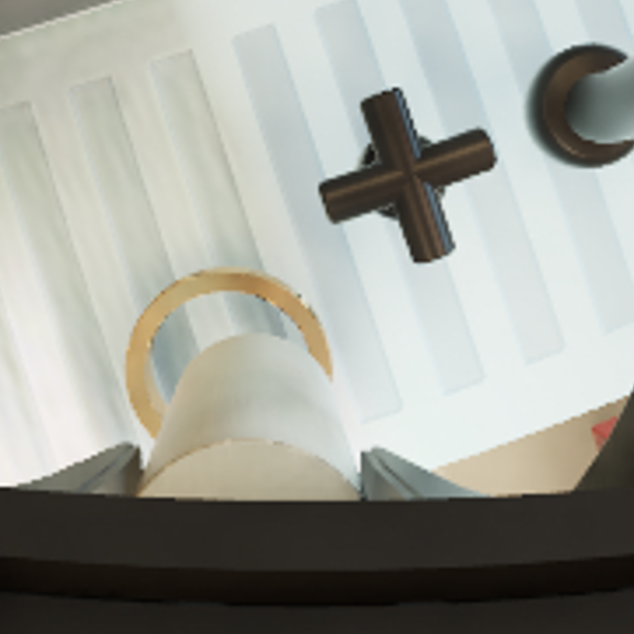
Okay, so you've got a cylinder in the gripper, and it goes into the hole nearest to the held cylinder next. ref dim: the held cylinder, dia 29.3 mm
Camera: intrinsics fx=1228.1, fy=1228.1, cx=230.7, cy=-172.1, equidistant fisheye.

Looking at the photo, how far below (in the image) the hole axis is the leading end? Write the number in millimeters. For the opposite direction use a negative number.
5
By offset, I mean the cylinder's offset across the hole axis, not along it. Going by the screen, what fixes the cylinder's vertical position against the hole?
Bring it higher
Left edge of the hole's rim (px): (144, 371)
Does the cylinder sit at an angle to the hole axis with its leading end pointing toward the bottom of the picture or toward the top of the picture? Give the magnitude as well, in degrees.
Up, 1°
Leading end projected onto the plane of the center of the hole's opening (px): (254, 394)
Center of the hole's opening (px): (228, 372)
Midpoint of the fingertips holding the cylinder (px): (241, 471)
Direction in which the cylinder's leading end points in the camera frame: [0.02, 0.27, 0.96]
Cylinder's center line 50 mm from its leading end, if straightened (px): (250, 473)
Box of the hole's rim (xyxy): [145, 291, 311, 450]
